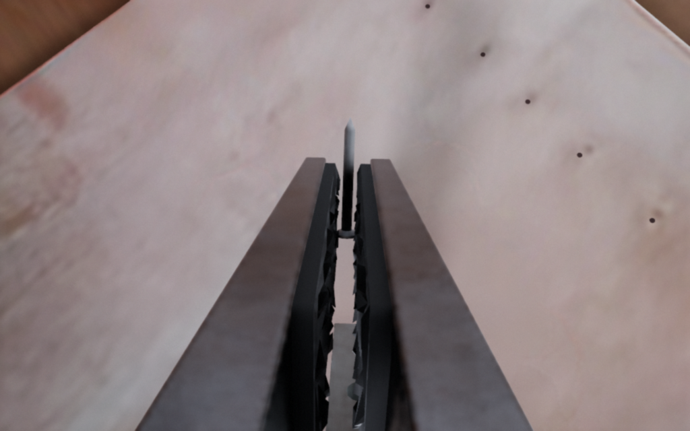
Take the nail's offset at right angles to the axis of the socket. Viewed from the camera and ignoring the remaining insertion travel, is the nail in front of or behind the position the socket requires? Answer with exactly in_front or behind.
behind
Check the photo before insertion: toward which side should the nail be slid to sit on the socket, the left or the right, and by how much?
The right, 4.2 mm
